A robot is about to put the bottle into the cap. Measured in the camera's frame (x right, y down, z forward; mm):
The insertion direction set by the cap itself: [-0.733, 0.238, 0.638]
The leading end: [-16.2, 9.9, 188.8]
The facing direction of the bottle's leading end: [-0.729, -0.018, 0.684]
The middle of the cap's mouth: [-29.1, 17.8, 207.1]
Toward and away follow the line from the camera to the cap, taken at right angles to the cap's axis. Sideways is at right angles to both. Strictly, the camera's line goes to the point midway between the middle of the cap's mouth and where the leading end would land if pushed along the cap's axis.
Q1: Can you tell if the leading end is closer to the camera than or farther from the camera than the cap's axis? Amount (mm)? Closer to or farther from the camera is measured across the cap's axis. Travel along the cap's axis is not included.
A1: Closer, 5 mm

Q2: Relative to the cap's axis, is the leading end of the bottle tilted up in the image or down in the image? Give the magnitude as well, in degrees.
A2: Up, 14 deg

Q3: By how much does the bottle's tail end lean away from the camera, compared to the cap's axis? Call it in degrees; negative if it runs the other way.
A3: -5

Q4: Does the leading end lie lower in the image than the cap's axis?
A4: No
